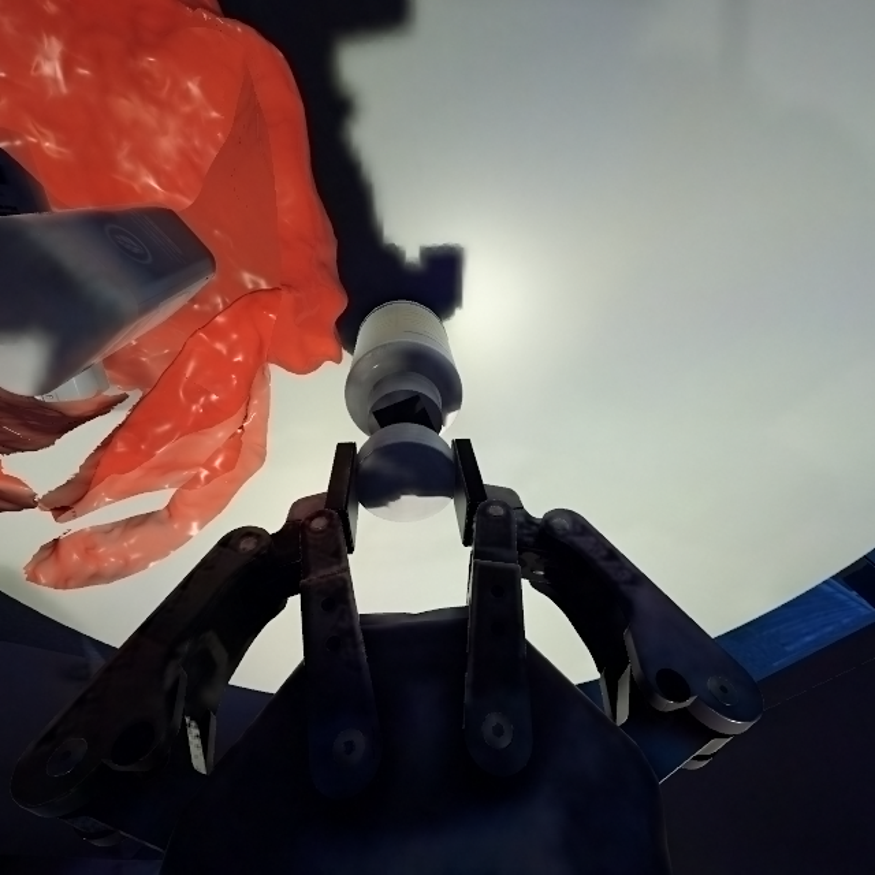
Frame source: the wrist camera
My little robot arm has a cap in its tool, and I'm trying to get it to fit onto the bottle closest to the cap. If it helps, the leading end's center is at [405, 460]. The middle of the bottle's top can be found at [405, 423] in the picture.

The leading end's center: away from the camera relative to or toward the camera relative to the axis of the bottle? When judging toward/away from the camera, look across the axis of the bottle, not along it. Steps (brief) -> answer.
Leading end at [405, 460], bottle at [405, 423]
Gap along the axis ≈ 13.2 mm
Pushed straight on, it lands at [404, 442]
Its miss has a component of 19.2 px away from the camera
Scale that way ≈ 1.93 px/mm
Offset = 19.2 / 1.93 = 9.9 mm
=> away
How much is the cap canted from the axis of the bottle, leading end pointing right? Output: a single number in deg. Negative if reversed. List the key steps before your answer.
Leading end at [405, 460]
10 mm back along its center line: [405, 476]
If it were straight, that would be at [405, 476]
The difference has a component of 0.1 px right
At about 2.58 px/mm, that's 0.1 / 2.58 = 0.0 mm
Its rear end leans asin(0.0 / 10) = 0° that way
=> 0
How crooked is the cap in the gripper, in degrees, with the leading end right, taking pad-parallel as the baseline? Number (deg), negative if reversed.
1
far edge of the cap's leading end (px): [406, 494]
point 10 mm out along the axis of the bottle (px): [405, 436]
